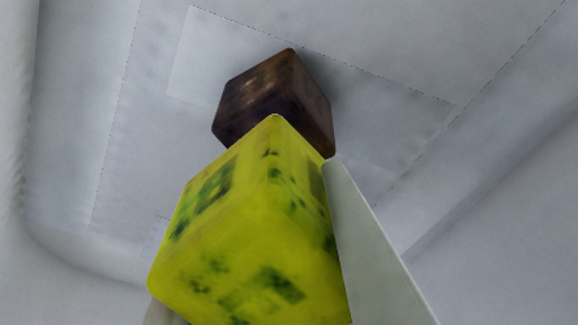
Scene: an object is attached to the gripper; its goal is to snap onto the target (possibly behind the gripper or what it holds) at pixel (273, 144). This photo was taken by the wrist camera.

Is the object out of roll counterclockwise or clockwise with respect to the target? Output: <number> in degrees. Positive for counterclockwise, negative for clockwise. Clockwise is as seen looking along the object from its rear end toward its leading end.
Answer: 10
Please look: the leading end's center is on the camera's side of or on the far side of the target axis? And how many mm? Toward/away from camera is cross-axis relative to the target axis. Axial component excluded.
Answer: camera's side, 12 mm
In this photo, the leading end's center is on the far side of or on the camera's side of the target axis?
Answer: camera's side
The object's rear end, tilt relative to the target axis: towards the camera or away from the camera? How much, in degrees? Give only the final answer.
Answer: towards, 11°
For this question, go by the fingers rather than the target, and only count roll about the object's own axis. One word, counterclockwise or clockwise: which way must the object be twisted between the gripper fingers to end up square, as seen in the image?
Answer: clockwise
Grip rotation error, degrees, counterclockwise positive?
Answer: +12°
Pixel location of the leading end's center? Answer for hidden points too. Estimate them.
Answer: (271, 187)
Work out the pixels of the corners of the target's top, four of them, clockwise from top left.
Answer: (208, 131), (288, 91), (337, 157), (261, 189)
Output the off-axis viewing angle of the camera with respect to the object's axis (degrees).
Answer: 36°
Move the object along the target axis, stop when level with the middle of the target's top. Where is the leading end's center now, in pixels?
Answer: (277, 119)
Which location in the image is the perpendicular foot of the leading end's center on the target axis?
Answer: (266, 214)
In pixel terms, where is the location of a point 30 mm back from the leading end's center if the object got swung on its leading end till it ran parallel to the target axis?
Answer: (262, 289)
